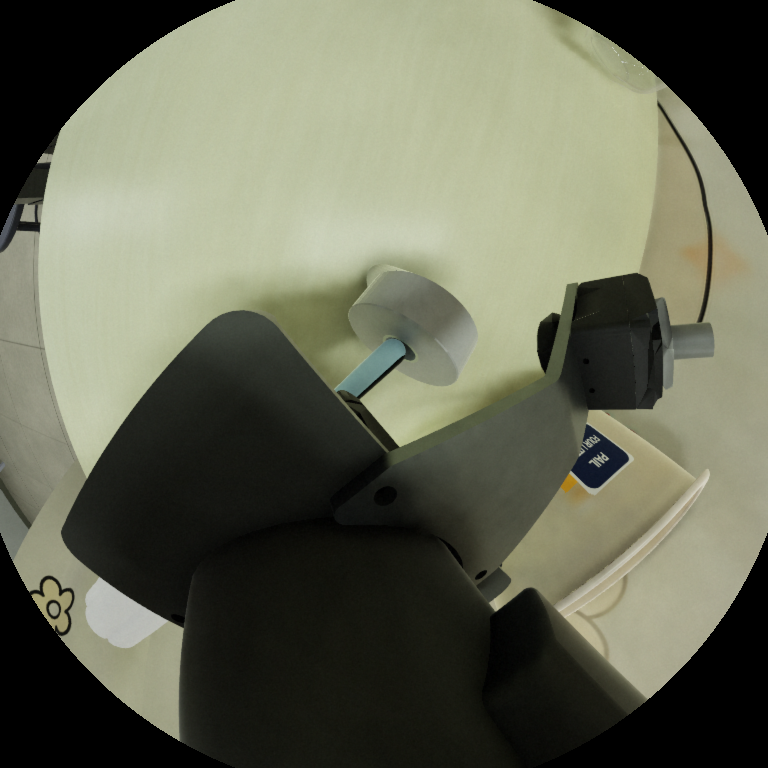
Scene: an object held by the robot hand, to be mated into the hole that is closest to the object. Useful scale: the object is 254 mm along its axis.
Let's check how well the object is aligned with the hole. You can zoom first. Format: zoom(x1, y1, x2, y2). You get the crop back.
zoom(320, 290, 460, 430)
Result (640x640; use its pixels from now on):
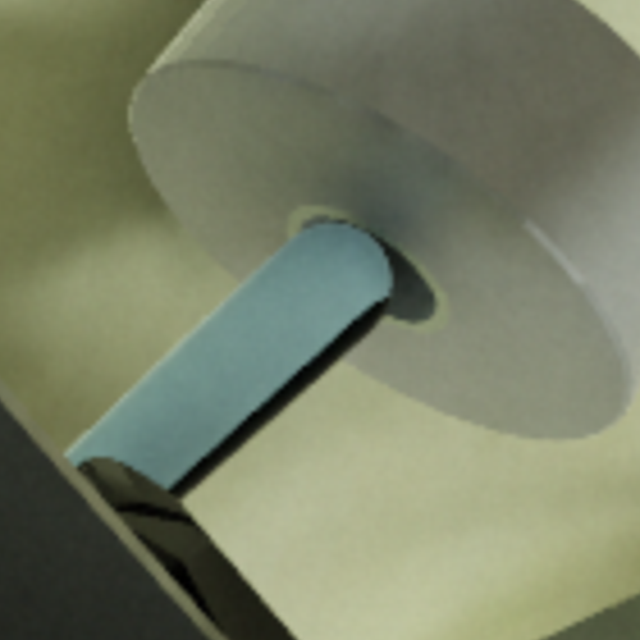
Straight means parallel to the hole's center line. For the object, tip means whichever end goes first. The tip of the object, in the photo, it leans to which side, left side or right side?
right
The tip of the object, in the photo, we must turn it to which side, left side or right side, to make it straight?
left
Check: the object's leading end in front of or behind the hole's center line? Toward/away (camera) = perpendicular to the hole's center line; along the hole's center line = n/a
in front
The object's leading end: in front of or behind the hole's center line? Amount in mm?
in front, 9.7 mm
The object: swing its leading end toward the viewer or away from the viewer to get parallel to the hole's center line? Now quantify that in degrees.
toward, 2 degrees
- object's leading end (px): [372, 246]
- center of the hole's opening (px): [366, 271]
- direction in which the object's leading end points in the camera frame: [0.71, -0.65, 0.27]
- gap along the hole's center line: 1.1 mm
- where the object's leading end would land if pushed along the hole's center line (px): [377, 239]
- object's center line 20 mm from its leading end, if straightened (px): [272, 392]
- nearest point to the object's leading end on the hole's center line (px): [361, 278]
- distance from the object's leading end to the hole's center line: 9.7 mm
